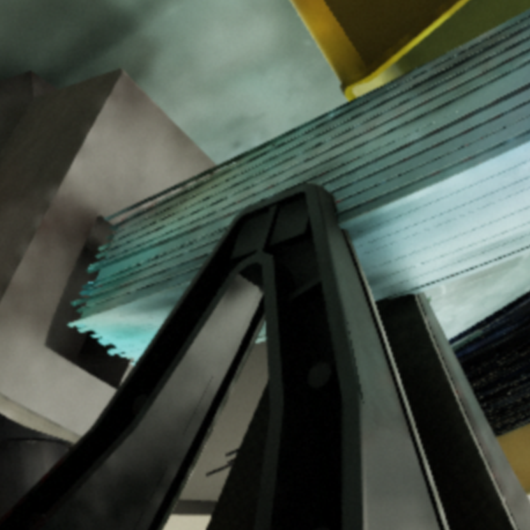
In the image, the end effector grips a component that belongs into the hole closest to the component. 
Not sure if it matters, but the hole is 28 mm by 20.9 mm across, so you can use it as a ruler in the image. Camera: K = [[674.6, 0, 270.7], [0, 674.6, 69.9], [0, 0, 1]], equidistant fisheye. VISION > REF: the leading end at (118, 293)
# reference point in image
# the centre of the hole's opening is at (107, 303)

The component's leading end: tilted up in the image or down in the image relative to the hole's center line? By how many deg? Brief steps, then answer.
Leading end at (118, 293)
50 mm back along its center line: (335, 208)
If it were straight, that would be at (350, 293)
The difference has a component of 85.0 px up in the image
At about 7.02 px/mm, that's 85.0 / 7.02 = 12.1 mm
Its back end leans asin(12.1 / 50) = 14° that way, so its leading end points down in the image
=> down, 14°
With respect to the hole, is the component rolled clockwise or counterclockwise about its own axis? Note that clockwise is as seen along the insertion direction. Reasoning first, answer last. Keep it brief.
Across its leading end, its midline runs from (82, 266) to (152, 319)
Matched to the hole, that would run from (80, 269) to (153, 315)
So it's rolled about 5° clockwise
=> clockwise
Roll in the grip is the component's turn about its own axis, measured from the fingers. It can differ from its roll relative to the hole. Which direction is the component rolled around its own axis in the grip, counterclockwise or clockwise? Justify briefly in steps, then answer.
Across its leading end, its midline runs from (82, 266) to (152, 319)
Square in the fingers, that would run from (80, 270) to (153, 315)
So it's rolled about 6° clockwise
=> clockwise
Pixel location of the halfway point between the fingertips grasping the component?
(328, 247)
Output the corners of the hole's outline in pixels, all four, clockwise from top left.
(98, 213), (167, 268), (118, 390), (38, 342)
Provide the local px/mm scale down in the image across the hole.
5.1
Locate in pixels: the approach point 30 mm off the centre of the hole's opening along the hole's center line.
(224, 307)
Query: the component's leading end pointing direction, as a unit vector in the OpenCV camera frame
[-0.75, 0.44, 0.49]
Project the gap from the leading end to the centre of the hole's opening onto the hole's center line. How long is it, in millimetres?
4.1 mm
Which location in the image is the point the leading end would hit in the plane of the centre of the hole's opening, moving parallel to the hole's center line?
(104, 293)
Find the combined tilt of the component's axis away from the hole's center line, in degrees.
14°
